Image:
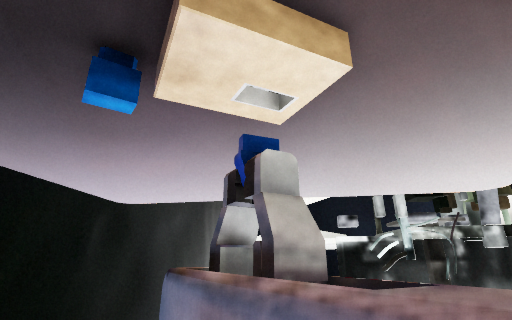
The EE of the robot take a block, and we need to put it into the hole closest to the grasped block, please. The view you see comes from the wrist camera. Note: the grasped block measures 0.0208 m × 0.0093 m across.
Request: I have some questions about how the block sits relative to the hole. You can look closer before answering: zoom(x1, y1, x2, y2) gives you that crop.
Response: zoom(180, 60, 310, 190)
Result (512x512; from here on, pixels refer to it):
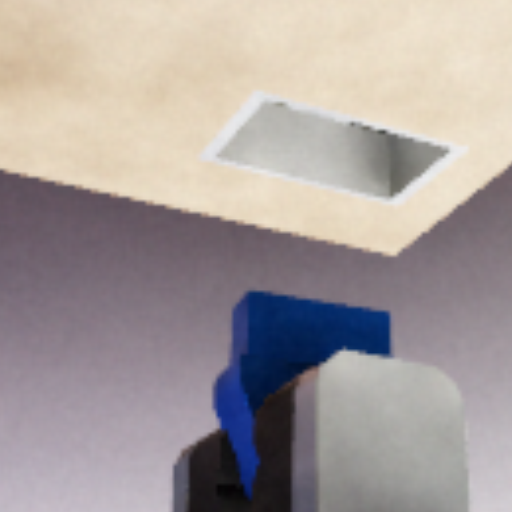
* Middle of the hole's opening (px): [332, 153]
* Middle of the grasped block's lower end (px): [311, 311]
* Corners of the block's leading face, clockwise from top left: [247, 289], [391, 311], [370, 331], [231, 310]
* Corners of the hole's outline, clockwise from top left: [261, 97], [453, 148], [392, 201], [213, 157]
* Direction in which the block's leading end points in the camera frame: [0.01, -0.94, 0.34]
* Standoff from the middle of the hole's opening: 21.1 mm
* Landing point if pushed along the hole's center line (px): [308, 156]
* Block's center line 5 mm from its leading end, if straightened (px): [312, 350]
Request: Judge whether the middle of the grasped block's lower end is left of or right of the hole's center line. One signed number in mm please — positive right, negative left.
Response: -3.0
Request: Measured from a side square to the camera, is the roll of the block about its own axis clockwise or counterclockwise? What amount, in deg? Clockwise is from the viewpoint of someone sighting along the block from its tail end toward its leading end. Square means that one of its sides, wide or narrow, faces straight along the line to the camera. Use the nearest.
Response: Clockwise, 20°
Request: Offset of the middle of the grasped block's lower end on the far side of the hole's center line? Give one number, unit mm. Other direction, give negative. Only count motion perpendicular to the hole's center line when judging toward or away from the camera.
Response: 0.5
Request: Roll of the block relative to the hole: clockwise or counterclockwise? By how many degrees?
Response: Counterclockwise, 7°
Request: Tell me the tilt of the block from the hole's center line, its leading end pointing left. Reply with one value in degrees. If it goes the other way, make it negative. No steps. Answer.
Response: -1
